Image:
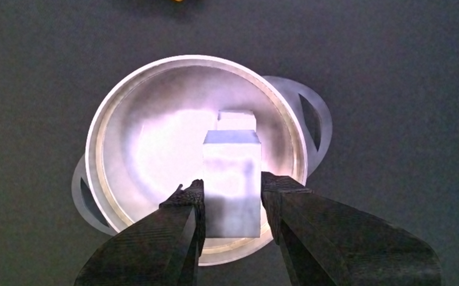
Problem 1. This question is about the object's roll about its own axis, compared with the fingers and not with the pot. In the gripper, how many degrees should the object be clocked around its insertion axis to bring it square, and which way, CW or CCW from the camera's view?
3° CCW
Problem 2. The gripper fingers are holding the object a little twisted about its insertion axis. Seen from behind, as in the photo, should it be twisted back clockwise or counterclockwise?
Counterclockwise
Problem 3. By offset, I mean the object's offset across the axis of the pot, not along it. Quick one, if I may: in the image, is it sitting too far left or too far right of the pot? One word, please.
right
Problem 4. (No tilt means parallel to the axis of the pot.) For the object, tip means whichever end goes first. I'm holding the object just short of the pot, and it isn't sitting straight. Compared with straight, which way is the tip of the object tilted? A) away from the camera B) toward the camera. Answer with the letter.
A
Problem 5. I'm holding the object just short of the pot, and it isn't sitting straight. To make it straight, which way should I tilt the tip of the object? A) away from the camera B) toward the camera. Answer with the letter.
B
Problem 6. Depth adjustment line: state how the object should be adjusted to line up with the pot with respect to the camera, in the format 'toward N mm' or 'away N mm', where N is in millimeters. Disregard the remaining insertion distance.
away 7.8 mm
